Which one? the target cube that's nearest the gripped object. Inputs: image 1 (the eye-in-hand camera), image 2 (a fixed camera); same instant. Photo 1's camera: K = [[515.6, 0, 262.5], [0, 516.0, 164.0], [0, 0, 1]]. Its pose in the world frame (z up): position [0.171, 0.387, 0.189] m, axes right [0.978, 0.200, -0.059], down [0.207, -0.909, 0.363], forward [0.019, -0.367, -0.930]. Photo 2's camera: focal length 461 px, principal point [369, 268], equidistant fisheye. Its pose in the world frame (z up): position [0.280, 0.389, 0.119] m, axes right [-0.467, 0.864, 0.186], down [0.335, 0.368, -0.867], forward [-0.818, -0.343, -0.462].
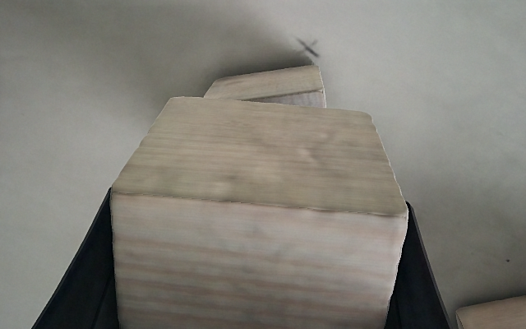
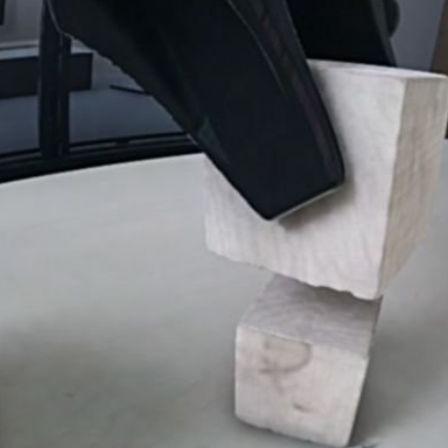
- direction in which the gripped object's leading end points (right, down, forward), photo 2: [-0.11, 0.89, 0.45]
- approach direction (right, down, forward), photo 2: [-0.19, 0.87, 0.46]
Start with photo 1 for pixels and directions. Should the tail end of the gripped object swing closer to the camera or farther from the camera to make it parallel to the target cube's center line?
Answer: closer
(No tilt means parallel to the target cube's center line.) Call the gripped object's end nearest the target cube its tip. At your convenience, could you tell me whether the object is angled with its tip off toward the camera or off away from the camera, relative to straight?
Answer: Toward
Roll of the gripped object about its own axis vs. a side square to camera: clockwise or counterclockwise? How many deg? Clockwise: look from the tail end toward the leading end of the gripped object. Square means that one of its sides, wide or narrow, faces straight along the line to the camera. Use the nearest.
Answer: 1.6 degrees counterclockwise
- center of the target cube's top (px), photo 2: [317, 305]
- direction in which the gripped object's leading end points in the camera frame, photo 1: [0.06, -0.44, 0.90]
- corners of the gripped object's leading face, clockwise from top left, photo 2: [204, 252], [295, 201], [429, 233], [376, 304]
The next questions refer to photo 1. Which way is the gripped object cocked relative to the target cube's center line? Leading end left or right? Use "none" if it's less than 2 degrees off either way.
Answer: none
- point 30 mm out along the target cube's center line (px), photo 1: [262, 200]
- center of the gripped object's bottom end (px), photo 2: [326, 241]
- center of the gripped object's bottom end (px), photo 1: [264, 188]
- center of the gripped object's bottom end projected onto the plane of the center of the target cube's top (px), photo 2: [316, 304]
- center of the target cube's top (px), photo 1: [268, 158]
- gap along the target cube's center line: 21.7 mm
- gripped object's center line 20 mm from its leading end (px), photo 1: [259, 229]
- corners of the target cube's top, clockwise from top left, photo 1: [195, 106], [324, 88], [338, 207], [219, 221]
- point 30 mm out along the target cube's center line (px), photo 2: [331, 215]
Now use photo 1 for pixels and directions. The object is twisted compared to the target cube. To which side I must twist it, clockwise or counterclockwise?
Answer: Counterclockwise
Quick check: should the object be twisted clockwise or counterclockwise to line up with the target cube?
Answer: counterclockwise
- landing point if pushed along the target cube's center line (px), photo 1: [268, 159]
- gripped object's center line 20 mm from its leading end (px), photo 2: [331, 174]
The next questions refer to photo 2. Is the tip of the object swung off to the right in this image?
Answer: Yes.
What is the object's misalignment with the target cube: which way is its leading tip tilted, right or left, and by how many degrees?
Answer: Right, 4.5 degrees
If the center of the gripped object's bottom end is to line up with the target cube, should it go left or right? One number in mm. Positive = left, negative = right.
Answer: -0.2
